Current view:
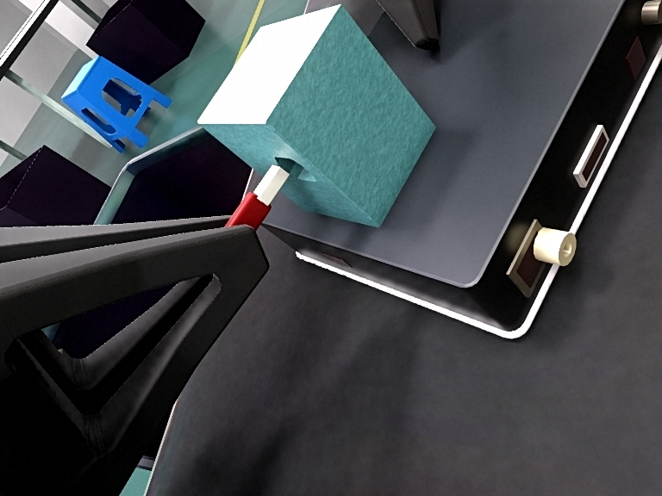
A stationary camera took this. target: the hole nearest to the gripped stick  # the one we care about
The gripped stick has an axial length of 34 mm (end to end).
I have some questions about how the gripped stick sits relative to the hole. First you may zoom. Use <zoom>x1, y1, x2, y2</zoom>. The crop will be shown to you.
<zoom>220, 120, 330, 230</zoom>
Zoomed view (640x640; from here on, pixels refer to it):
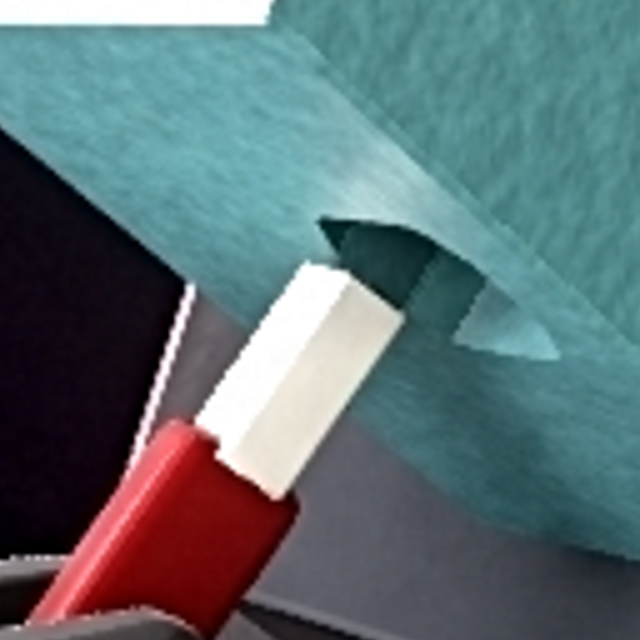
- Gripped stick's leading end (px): x=356, y=288
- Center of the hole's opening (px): x=437, y=289
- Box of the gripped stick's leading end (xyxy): [305, 260, 409, 317]
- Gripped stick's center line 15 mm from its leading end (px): x=176, y=548
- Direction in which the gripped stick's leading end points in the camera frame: [0.56, -0.83, 0.02]
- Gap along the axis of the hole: 1 mm
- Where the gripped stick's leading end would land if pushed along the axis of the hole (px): x=369, y=267
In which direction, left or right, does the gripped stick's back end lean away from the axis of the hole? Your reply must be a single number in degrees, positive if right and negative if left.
-3
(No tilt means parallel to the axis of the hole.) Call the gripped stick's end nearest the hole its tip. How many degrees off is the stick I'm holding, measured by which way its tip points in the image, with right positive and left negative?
3°
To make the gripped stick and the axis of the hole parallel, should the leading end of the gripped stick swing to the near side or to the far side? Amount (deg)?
Far side, 10°
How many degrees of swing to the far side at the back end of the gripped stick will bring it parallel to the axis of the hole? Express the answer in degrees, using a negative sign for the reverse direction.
-10
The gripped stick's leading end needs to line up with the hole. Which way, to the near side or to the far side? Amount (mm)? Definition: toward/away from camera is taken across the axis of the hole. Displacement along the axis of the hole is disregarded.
Near side, 3 mm
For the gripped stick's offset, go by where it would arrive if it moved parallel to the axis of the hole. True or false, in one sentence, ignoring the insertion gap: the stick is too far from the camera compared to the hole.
True, it is too far from the camera.
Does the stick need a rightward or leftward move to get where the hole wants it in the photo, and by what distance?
Rightward, 3 mm
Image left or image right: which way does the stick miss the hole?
Image left
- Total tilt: 10°
